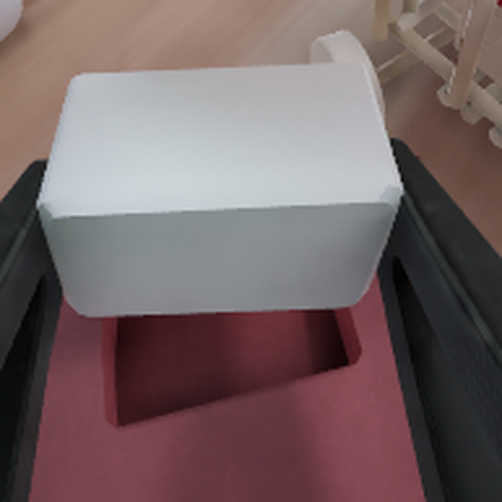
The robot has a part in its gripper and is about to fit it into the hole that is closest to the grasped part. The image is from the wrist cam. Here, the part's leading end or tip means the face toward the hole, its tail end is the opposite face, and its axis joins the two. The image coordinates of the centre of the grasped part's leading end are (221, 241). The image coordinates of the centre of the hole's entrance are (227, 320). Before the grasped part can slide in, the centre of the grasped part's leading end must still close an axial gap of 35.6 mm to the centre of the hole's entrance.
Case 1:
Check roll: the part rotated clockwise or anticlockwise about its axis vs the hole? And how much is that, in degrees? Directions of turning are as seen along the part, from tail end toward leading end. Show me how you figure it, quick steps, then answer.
Across its leading end, its midline runs from (91, 247) to (350, 235)
Matched to the hole, that would run from (89, 270) to (344, 214)
So it's rolled about 9° clockwise
So: clockwise, 9°
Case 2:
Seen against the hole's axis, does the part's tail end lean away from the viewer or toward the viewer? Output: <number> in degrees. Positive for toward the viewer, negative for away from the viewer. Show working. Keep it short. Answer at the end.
If it were straight, the part would be seen about 23° from end-on
It's seen about 27° from end-on
Its tail end leans 27 - 23 = 4° away from the viewer, so its leading end points toward the viewer
So: -4
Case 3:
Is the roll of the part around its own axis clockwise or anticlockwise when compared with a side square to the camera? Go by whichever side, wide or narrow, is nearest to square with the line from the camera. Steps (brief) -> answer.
Across its leading end, its midline runs from (91, 247) to (350, 235)
Square to the camera, that would run from (90, 256) to (348, 226)
So it's rolled about 4° clockwise
So: clockwise
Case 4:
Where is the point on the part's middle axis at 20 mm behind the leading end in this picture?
(216, 174)
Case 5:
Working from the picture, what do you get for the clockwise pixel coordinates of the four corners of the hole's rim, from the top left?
(102, 284), (326, 232), (365, 361), (101, 432)
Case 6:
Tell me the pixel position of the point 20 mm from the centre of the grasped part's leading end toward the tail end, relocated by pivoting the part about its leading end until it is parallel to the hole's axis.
(216, 181)
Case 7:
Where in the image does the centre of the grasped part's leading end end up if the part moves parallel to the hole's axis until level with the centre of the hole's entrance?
(228, 321)
